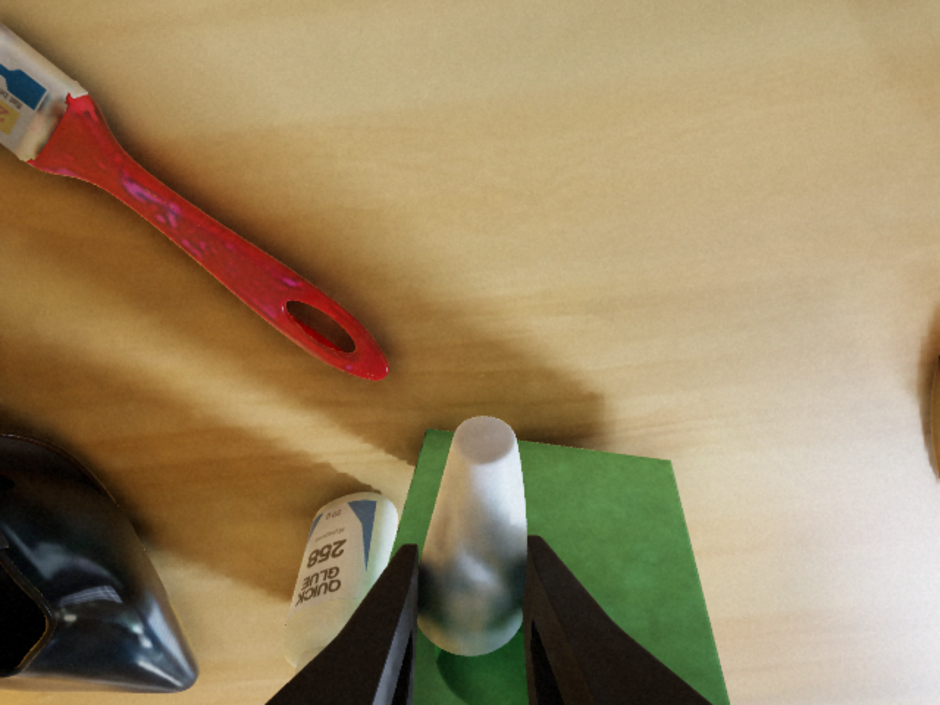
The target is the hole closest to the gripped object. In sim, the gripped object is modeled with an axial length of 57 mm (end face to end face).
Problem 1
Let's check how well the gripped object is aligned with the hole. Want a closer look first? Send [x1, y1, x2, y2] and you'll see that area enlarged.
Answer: [180, 135, 750, 705]
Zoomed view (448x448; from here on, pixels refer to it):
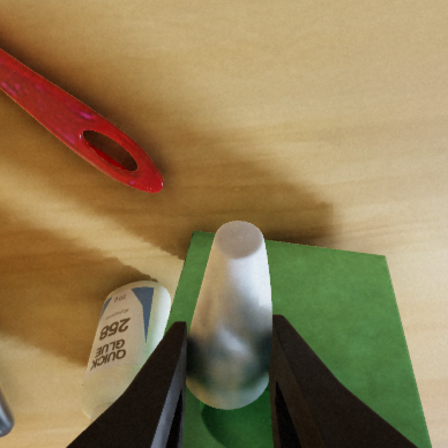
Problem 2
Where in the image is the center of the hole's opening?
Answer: (250, 403)
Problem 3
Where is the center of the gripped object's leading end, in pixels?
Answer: (226, 365)
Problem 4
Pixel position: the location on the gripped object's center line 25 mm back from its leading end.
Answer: (230, 321)
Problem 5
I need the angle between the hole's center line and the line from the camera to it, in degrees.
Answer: 30
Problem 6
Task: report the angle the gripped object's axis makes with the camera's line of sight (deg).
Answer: 22
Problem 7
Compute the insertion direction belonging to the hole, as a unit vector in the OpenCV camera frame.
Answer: [-0.06, 0.83, 0.55]
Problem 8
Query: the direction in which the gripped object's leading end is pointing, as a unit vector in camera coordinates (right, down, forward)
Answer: [-0.04, 0.71, 0.71]
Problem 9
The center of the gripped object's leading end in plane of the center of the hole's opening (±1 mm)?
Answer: no
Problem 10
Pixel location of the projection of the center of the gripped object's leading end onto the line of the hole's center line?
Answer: (256, 367)
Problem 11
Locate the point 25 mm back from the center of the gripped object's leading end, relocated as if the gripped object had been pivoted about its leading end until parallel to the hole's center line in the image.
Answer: (233, 302)
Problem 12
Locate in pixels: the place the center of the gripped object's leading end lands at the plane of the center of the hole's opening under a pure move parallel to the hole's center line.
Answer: (222, 401)
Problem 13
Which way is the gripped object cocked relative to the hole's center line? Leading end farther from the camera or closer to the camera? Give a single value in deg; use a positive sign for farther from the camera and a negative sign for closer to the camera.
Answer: 11
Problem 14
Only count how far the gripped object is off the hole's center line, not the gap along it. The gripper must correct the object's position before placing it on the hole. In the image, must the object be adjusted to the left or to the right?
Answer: To the right
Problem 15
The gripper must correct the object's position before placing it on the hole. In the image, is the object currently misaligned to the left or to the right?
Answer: To the left
